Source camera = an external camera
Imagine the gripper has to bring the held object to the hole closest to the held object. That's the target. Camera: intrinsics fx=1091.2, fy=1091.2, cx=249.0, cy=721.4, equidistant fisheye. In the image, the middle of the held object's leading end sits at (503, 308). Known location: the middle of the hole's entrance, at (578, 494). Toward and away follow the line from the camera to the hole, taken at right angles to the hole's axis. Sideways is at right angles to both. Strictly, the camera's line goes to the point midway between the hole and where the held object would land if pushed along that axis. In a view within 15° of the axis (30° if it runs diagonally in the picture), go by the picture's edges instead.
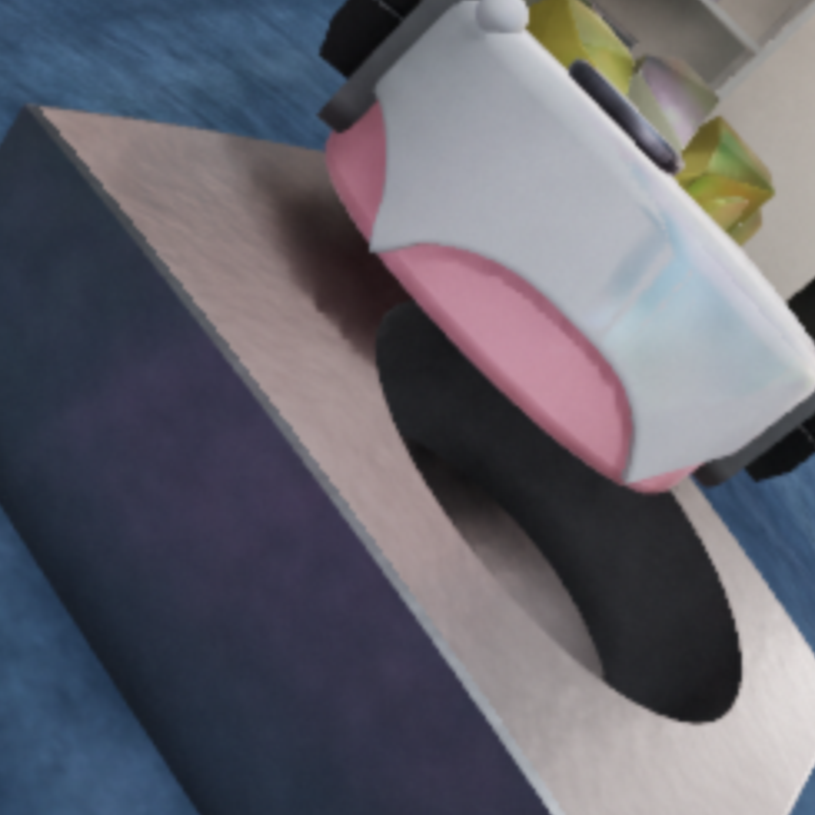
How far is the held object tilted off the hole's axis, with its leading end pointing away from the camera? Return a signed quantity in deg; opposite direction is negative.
-5

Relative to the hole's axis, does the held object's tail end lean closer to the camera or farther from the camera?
Farther

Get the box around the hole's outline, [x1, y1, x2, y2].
[375, 300, 741, 723]

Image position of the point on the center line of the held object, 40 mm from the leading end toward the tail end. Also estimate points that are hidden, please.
(713, 119)

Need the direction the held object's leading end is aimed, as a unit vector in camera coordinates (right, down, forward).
[-0.62, 0.51, 0.60]

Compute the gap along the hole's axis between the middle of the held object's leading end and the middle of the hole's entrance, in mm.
8 mm

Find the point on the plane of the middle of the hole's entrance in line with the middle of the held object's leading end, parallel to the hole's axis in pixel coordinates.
(465, 344)

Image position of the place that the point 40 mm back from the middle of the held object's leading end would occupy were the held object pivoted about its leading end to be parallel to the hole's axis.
(705, 112)
